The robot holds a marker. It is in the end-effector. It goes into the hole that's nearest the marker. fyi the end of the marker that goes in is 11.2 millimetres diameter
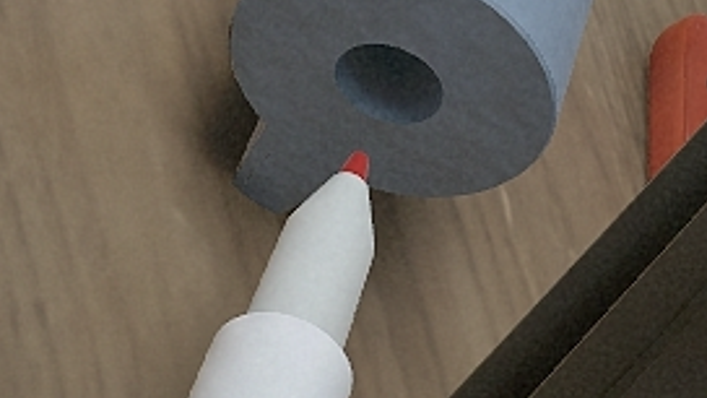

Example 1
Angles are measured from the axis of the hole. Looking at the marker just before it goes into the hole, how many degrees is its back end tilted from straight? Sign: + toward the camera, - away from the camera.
+12°
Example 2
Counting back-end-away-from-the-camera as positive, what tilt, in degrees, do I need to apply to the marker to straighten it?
12 degrees
